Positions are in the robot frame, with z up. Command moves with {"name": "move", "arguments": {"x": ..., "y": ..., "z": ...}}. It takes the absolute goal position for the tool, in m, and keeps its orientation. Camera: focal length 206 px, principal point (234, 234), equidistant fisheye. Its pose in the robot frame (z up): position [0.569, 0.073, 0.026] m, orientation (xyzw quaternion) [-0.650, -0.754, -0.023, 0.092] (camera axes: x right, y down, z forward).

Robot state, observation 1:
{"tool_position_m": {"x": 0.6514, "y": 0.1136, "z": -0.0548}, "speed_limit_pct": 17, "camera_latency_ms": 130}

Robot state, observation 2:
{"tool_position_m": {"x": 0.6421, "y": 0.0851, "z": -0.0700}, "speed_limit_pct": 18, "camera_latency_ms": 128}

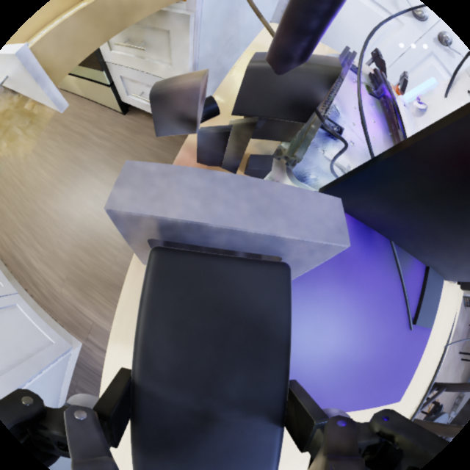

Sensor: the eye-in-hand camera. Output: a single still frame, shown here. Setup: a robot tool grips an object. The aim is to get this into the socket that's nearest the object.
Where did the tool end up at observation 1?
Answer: {"x": 0.6514, "y": 0.1136, "z": -0.0548}
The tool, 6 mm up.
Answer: {"name": "move", "arguments": {"x": 0.6421, "y": 0.0851, "z": -0.0640}}
